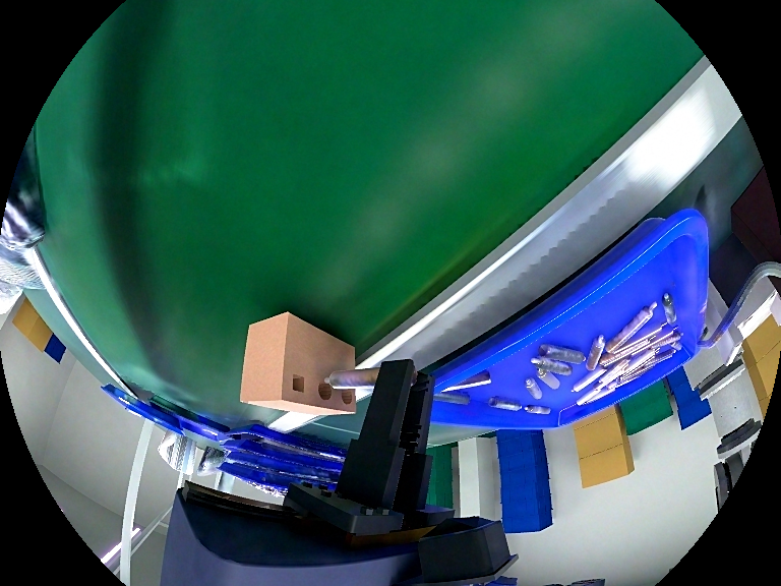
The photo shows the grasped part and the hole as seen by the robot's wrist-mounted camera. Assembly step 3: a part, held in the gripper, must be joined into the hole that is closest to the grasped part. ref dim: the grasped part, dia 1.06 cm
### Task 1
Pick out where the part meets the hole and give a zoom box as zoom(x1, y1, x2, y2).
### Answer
zoom(280, 320, 390, 430)
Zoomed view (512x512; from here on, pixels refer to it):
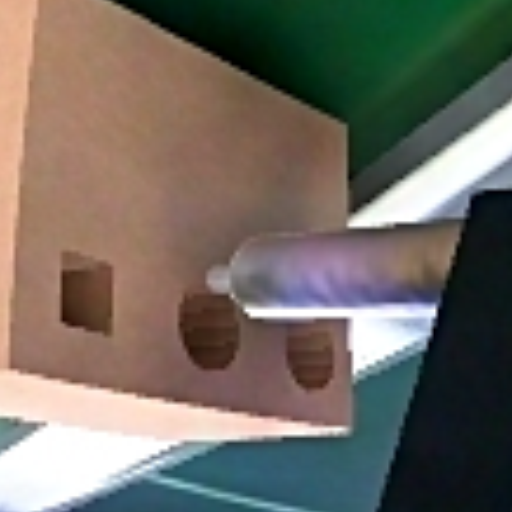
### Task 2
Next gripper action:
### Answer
Swing the part's rear end 4° toward the top of the picture and 15° to the far side, pivoting on its leading end. Move the part 6.2 mm toward the bottom of the picture and 1.9 mm to the near side. Then slide it straight in.
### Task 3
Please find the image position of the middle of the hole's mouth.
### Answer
(209, 325)
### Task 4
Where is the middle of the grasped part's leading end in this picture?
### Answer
(214, 279)
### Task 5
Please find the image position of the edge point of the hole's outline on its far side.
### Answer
(238, 321)
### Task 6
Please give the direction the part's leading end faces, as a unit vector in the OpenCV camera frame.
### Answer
[-0.77, 0.25, 0.59]
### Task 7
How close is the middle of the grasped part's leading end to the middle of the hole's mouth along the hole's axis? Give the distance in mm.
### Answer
0.5 mm
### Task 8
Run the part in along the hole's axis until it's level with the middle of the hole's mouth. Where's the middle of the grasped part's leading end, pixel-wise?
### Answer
(211, 279)
